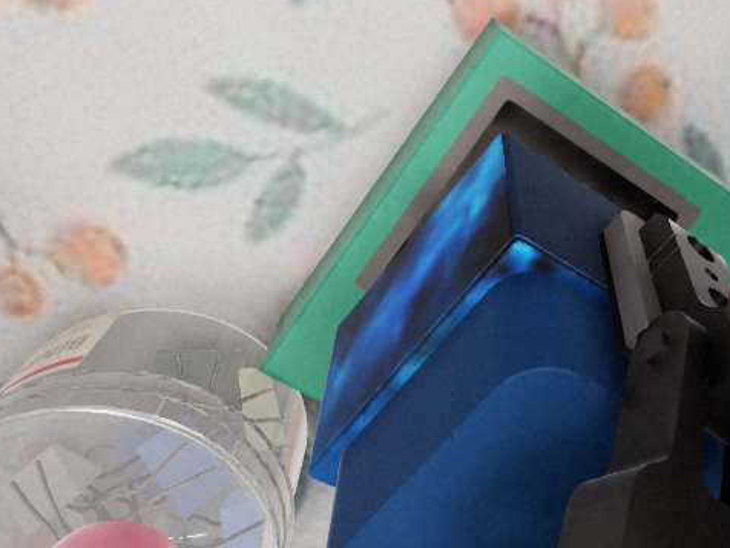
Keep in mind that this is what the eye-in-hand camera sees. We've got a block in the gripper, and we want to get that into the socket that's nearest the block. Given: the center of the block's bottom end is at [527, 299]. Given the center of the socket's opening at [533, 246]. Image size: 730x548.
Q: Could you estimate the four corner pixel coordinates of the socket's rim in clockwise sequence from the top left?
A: [507, 97], [680, 215], [556, 378], [378, 278]
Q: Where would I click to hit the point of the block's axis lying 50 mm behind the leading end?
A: [553, 486]
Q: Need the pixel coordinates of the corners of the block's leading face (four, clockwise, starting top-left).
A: [502, 129], [712, 268], [547, 432], [333, 330]
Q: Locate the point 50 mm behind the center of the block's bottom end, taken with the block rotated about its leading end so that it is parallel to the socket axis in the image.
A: [562, 438]
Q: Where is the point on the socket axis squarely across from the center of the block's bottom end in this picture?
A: [557, 322]
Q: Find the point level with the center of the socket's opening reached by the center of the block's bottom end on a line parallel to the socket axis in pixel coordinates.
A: [509, 226]
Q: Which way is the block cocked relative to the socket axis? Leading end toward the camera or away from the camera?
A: Toward
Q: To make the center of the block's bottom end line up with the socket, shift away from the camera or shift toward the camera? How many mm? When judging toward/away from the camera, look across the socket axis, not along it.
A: Away, 8.2 mm
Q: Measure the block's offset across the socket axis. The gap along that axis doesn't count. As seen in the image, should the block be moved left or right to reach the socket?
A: Right
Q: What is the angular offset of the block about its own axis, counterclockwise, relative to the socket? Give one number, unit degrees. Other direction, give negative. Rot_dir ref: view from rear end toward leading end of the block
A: -1
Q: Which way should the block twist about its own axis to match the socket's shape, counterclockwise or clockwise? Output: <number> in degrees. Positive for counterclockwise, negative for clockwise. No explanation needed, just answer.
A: +1
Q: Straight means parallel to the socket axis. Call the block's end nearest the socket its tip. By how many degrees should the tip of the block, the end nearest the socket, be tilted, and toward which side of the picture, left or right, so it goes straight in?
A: 4° to the left
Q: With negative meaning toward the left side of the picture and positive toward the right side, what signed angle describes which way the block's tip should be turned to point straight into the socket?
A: -4°
